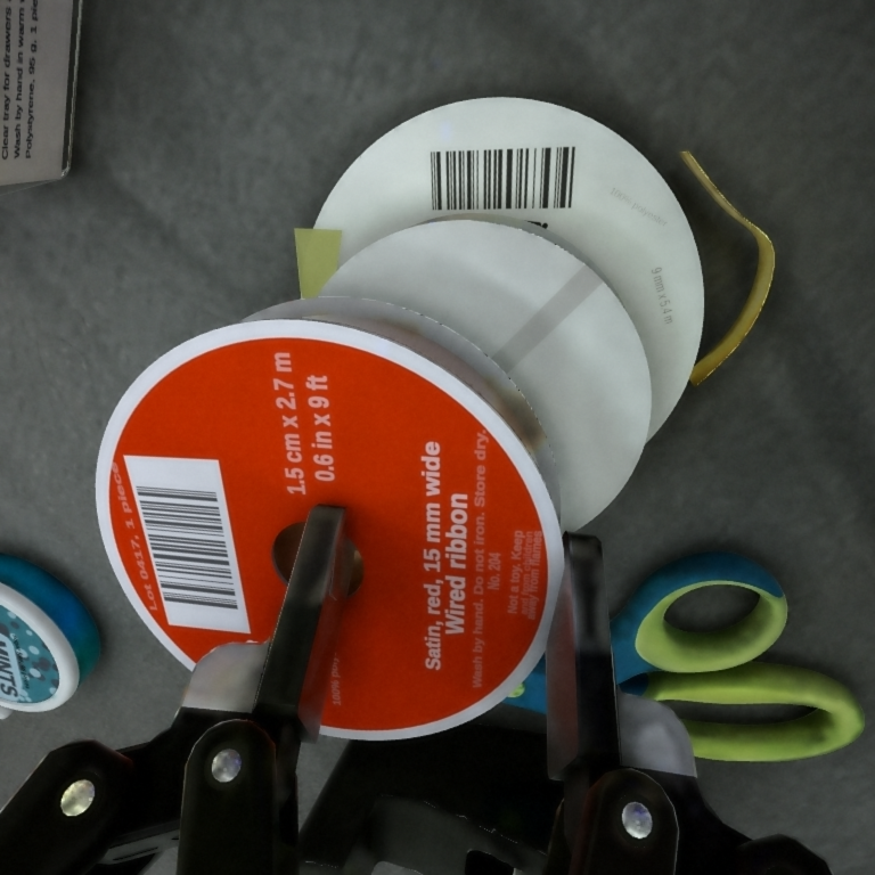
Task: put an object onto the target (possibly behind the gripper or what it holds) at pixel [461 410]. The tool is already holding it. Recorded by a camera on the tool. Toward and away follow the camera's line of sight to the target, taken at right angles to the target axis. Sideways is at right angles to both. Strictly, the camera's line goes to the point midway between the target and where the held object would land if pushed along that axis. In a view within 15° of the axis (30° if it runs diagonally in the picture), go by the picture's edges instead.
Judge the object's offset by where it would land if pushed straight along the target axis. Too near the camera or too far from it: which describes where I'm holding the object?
Too far from it.
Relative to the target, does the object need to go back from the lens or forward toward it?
Forward toward the lens, 33 mm.
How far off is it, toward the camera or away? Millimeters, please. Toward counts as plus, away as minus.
-33 mm
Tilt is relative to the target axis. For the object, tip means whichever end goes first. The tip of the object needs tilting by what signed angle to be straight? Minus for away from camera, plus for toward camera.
+3°
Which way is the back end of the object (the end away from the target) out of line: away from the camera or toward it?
Toward it
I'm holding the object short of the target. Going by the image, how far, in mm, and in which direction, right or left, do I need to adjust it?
12 mm, right
